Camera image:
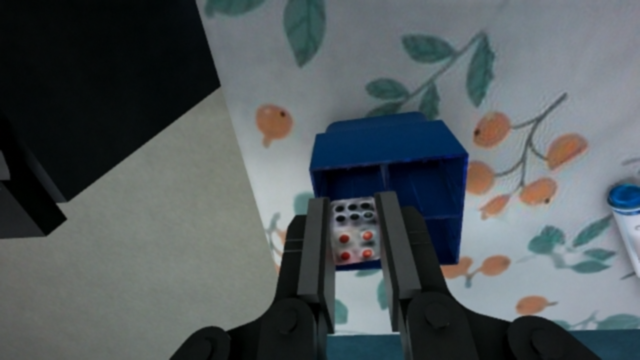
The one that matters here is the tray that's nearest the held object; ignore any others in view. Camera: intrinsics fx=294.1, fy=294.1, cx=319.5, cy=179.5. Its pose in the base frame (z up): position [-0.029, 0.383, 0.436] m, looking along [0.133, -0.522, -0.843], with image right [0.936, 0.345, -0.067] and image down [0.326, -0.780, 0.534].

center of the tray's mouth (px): (352, 196)
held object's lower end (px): (353, 215)
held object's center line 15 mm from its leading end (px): (355, 245)
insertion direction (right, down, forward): [0.07, -0.53, 0.84]
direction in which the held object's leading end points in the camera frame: [0.06, -0.54, 0.84]
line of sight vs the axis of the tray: 36 degrees
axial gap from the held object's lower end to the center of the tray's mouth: 17.8 mm
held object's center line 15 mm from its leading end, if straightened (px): (354, 244)
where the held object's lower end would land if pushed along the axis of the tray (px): (352, 188)
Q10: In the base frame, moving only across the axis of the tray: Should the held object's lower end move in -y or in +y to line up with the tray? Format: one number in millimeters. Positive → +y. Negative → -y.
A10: -4.1
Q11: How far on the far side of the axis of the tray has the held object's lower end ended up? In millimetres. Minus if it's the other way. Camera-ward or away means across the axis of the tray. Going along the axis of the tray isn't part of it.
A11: -4.5
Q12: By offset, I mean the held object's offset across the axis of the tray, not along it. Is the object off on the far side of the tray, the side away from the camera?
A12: No
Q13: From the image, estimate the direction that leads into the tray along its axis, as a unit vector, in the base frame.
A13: [0.00, 0.00, -1.00]
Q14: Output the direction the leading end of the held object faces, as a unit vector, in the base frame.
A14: [-0.01, 0.00, -1.00]
